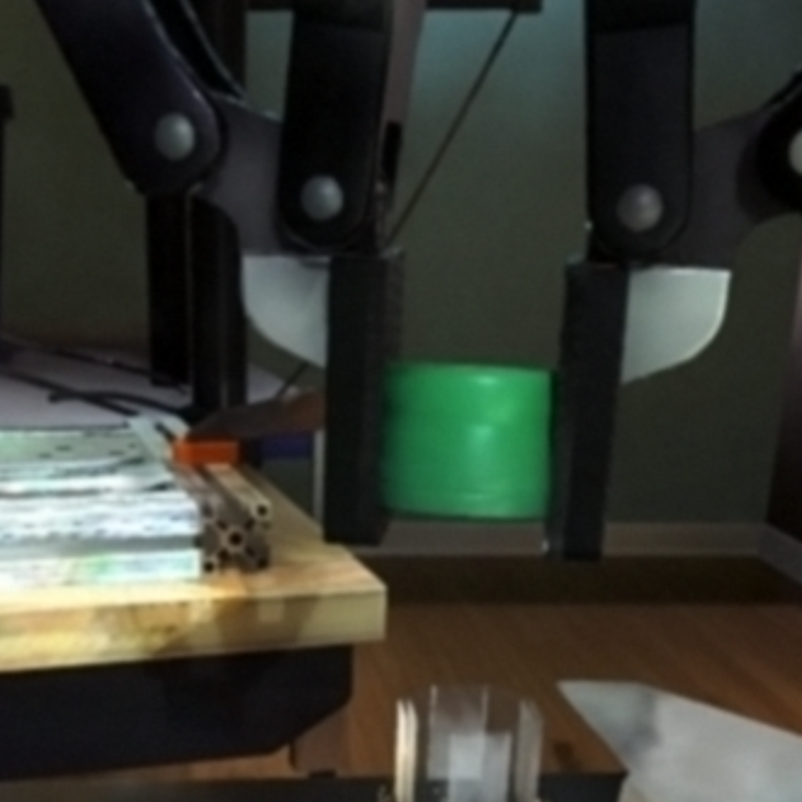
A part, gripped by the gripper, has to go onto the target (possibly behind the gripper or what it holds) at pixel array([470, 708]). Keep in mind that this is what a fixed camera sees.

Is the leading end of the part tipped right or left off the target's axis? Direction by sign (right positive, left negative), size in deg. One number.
-1

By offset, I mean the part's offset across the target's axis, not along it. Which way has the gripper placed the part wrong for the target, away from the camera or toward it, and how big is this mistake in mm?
Away from the camera, 6 mm.

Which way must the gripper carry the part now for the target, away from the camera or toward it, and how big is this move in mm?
Toward the camera, 6 mm.
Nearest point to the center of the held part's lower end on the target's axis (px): [482, 517]

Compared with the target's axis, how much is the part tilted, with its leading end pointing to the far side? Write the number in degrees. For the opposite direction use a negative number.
-6

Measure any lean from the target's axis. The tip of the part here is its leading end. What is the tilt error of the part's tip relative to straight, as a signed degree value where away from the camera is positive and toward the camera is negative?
-6°
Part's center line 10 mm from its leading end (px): [469, 432]
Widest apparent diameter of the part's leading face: 185 px
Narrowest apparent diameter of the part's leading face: 20 px
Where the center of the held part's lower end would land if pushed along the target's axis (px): [452, 692]
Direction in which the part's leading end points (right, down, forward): [-0.05, 0.97, 0.25]

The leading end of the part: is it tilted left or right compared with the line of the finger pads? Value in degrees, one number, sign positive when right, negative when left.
0
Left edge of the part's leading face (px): [371, 500]
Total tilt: 7 deg
